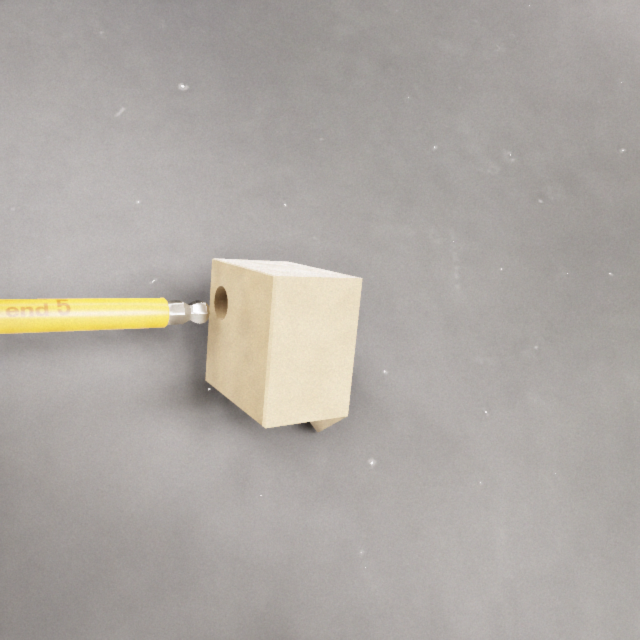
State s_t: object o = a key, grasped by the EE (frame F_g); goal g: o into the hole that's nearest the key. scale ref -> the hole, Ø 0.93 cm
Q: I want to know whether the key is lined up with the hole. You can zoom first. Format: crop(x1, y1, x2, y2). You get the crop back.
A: crop(110, 240, 250, 380)
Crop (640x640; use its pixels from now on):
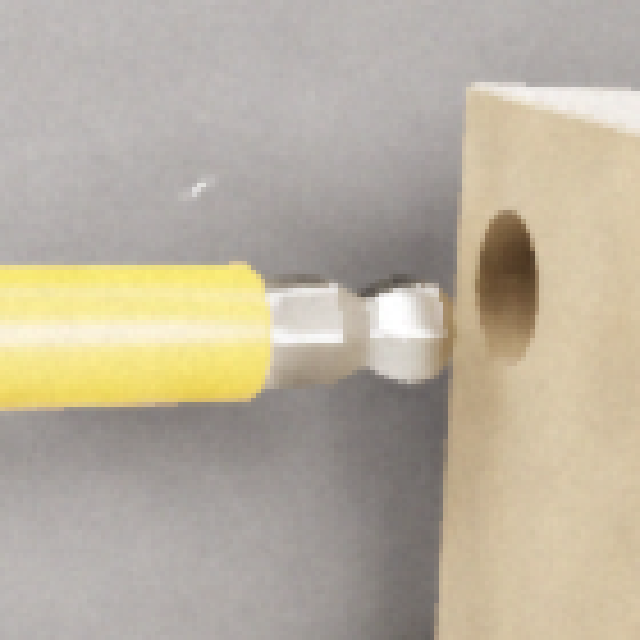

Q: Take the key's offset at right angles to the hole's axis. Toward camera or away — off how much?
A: 4.2 mm away from the camera.

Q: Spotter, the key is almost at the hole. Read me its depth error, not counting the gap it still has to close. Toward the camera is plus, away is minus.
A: -4.2 mm

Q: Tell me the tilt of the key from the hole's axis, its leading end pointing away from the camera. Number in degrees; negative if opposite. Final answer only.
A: 1

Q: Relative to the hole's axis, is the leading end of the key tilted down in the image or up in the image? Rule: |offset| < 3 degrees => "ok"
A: ok
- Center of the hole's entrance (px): (506, 288)
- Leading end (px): (441, 327)
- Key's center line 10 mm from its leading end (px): (276, 331)
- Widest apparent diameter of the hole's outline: 157 px
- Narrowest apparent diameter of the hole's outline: 62 px
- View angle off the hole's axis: 67 degrees
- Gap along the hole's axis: 2.4 mm
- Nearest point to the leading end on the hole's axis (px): (467, 288)
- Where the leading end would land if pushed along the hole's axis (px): (480, 327)
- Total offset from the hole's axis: 4.8 mm
